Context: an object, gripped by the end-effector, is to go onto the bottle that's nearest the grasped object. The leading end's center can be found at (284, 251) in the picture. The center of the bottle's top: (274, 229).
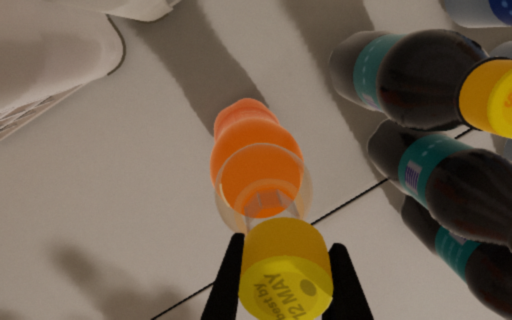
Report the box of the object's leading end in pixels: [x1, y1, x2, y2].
[242, 217, 326, 282]

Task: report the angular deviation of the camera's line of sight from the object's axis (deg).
41°

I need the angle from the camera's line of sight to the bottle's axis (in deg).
30°

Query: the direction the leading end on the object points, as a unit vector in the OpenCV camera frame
[0.04, -0.45, 0.89]

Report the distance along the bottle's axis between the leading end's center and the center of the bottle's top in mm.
25.3 mm

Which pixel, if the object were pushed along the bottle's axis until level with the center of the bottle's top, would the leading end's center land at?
(273, 216)

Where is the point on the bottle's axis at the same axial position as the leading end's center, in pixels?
(284, 265)

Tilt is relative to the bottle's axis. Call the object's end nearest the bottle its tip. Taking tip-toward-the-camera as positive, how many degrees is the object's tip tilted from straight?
7 degrees

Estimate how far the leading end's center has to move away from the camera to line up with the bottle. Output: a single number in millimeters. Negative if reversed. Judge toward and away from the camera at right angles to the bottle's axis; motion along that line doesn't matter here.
5.4

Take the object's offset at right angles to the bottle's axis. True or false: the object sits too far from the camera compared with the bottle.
False

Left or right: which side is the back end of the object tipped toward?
Left

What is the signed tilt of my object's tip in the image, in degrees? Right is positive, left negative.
10°

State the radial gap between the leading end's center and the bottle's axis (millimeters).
5.5 mm
